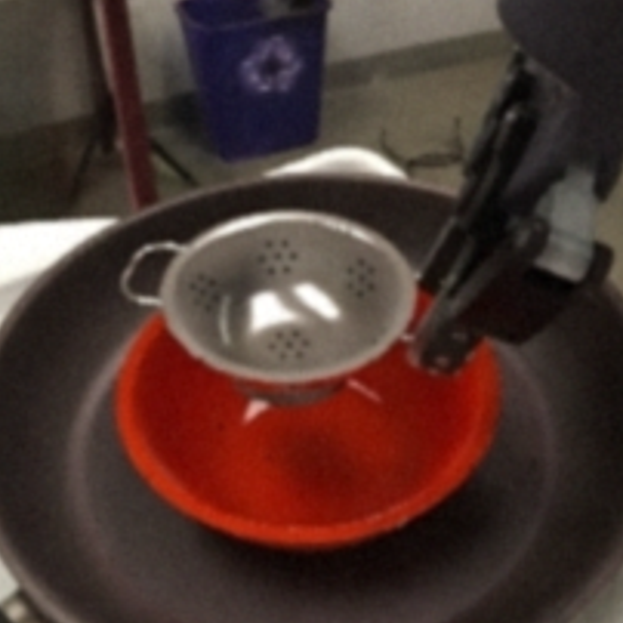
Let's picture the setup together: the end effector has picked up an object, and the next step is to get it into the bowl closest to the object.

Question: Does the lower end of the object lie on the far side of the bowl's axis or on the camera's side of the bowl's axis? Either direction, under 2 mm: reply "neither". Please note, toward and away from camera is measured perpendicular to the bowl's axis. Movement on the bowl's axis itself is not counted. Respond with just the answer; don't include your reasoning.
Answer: far side

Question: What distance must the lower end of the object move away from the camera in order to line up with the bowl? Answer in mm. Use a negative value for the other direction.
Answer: -9

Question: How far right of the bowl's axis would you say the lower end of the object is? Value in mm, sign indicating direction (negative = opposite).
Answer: -7

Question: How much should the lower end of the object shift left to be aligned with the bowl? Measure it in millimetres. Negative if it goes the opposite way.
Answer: -7

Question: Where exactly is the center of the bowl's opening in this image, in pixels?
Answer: [307, 375]

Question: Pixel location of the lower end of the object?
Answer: [289, 356]

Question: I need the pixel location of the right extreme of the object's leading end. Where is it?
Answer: [355, 353]

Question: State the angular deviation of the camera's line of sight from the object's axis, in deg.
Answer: 43

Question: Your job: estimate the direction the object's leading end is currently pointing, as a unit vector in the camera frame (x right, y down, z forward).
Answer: [0.00, 0.85, 0.52]

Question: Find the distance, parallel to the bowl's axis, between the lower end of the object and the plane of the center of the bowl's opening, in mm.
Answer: 4 mm

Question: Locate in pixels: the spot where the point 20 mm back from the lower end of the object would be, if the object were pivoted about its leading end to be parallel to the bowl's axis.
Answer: [286, 322]

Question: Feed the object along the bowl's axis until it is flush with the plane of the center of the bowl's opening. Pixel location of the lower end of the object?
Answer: [290, 362]
